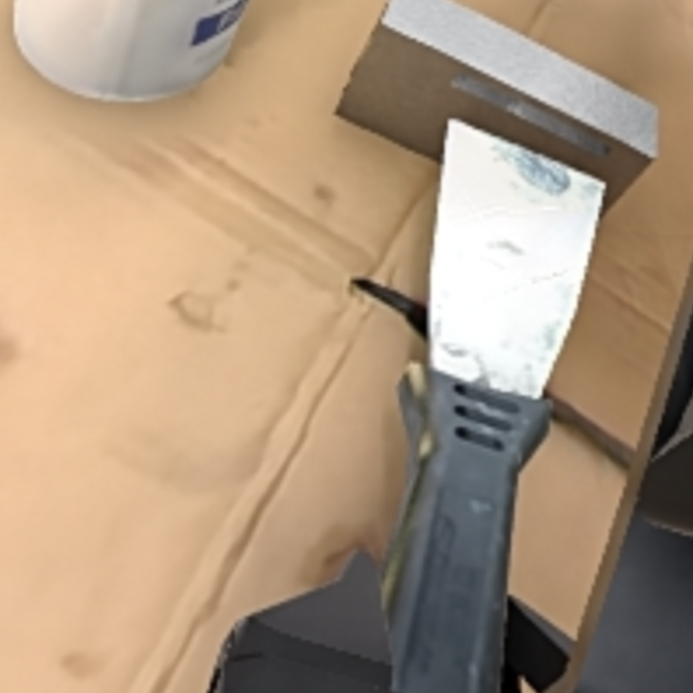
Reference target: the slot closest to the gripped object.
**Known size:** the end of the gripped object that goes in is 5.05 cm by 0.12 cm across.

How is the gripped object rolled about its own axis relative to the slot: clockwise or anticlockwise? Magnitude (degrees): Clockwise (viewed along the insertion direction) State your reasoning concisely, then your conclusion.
Across its leading end, its midline runs from (449, 119) to (604, 183)
Matched to the slot, that would run from (452, 112) to (600, 189)
So it's rolled about 6° anticlockwise
So: anticlockwise, 6 degrees

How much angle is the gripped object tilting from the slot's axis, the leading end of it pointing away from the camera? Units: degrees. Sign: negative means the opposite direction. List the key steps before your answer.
If it were straight, the gripped object would be seen about 41° from end-on
It's seen about 36° from end-on
Its back end leans 41 - 36 = 5° nearer to the camera, so its leading end points further from the camera
So: 5
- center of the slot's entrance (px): (533, 115)
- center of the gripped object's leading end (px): (528, 151)
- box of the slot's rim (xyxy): [450, 71, 612, 159]
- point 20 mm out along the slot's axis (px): (525, 157)
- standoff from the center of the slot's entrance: 17.8 mm
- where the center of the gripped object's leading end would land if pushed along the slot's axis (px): (534, 114)
